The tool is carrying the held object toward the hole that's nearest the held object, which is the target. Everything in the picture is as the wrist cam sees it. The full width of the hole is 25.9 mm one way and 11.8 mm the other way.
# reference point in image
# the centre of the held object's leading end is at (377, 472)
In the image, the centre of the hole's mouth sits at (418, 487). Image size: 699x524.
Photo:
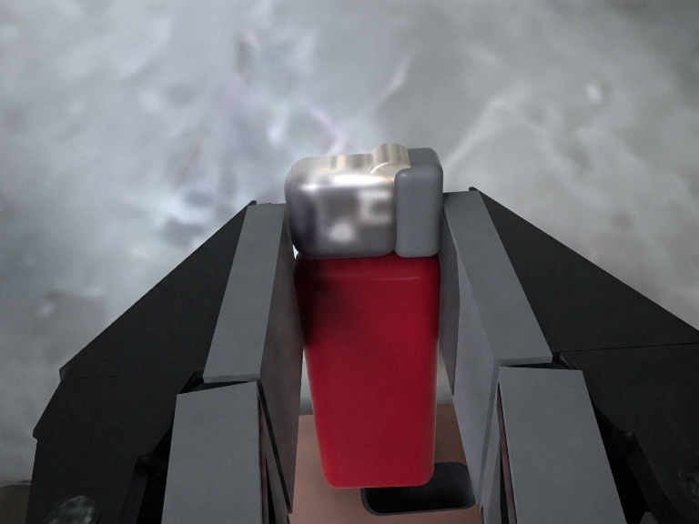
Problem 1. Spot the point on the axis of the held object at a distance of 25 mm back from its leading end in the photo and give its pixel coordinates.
(374, 399)

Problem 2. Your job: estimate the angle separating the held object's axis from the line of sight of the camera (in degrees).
33.7

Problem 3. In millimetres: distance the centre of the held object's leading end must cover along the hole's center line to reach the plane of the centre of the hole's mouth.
10 mm

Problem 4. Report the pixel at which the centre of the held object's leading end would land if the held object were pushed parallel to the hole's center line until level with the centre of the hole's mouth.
(378, 497)

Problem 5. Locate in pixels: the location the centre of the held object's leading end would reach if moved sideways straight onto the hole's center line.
(419, 463)

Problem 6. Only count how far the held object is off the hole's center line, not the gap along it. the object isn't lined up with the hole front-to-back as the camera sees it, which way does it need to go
back, away from the camera

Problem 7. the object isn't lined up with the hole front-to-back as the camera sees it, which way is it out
forward, toward the camera

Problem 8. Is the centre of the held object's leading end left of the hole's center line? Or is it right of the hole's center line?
Left

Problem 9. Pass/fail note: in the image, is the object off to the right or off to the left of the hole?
Off to the left

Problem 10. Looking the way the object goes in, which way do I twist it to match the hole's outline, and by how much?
Counterclockwise, 3.2°

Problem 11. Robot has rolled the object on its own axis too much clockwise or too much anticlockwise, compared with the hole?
clockwise

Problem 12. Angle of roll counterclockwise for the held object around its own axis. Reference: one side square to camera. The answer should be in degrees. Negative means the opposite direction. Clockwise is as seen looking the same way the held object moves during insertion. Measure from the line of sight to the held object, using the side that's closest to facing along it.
-0.1

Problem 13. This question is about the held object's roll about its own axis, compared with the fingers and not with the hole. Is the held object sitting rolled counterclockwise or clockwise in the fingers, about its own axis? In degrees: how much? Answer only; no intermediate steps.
1.3° clockwise
